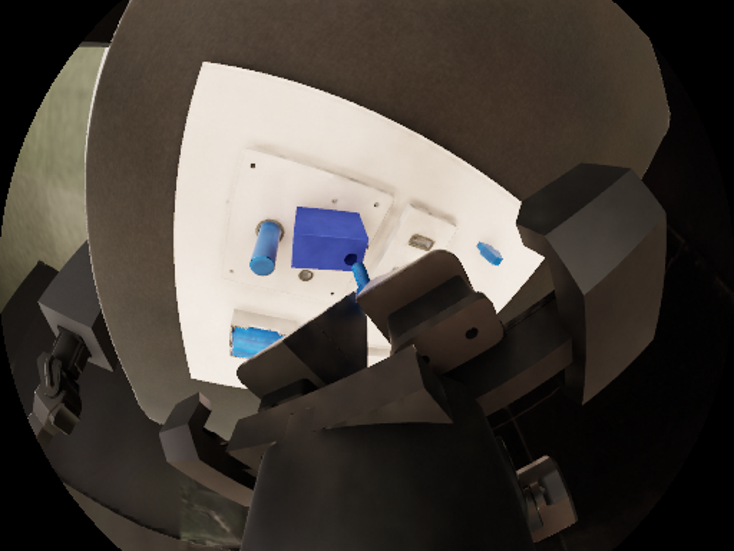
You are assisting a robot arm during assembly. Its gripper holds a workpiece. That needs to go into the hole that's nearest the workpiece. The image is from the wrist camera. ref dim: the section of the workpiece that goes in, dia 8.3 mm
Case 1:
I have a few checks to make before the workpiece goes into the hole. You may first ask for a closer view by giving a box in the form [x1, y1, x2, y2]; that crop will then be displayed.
[290, 180, 440, 330]
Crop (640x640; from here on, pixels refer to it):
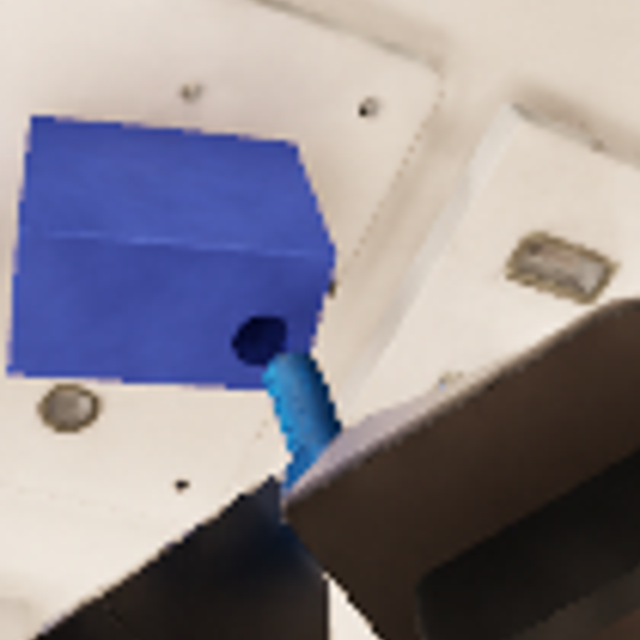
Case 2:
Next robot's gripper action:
Swing the workpiece's tail end 3.2° left and 5.6° to the near side, pivoting on its leading end. Shift the workpiece 0.3 cm left and 0.2 cm to the near side. Then guide it straight in.
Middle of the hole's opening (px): (263, 341)
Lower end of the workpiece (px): (291, 371)
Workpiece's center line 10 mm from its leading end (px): (308, 420)
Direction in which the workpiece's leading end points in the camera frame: [-0.26, -0.69, 0.68]
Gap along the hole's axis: 0.6 cm
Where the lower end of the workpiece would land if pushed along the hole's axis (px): (284, 346)
